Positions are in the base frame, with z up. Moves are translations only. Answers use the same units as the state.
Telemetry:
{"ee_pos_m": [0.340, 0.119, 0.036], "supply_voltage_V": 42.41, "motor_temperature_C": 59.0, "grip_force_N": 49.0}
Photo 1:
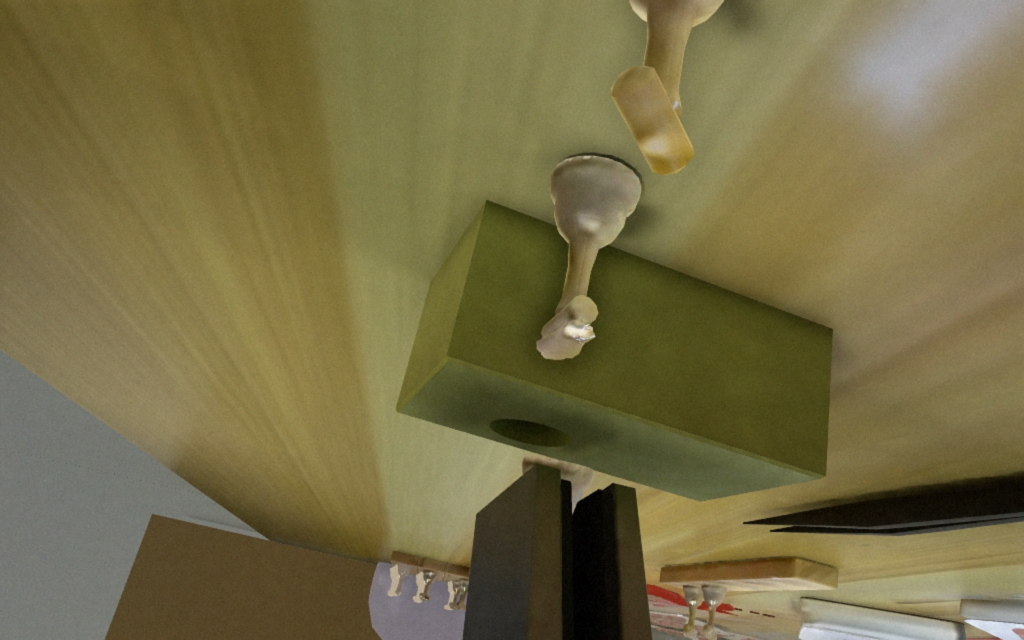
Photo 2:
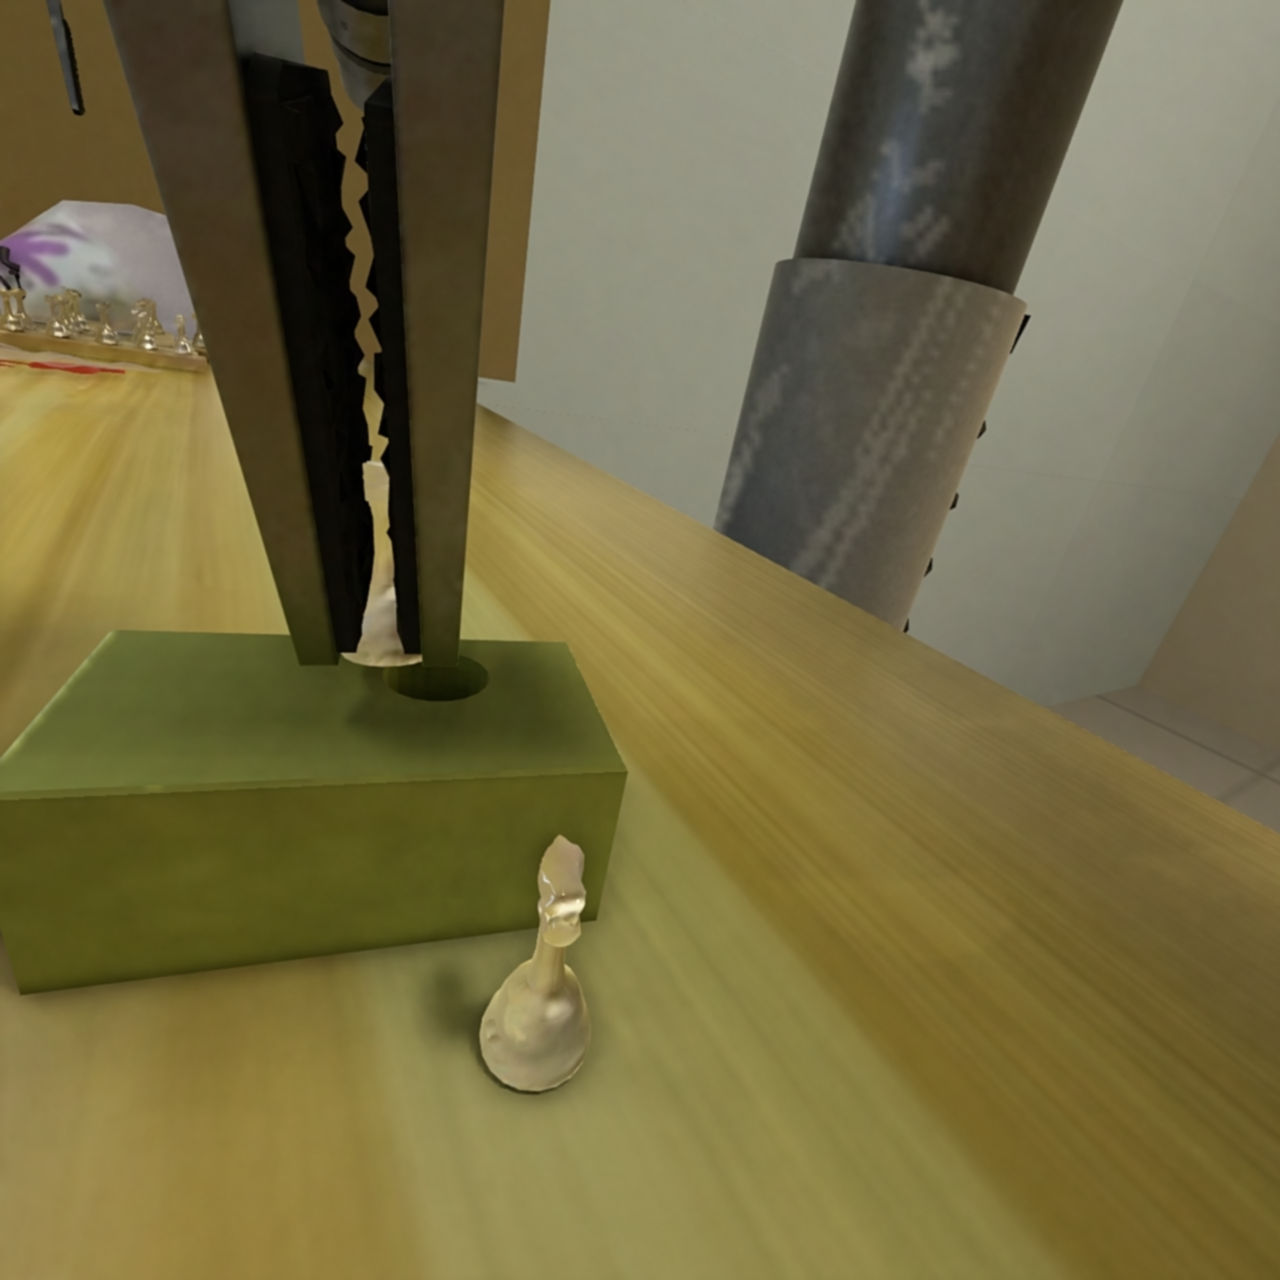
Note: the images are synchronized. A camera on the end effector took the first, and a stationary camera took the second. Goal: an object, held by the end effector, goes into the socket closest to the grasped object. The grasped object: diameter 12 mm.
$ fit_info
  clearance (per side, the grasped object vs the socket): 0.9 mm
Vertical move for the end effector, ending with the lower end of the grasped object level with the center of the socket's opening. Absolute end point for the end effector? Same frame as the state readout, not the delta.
[0.340, 0.119, 0.032]
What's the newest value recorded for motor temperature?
59.0 C
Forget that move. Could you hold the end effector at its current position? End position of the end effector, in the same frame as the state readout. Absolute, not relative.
[0.340, 0.119, 0.036]
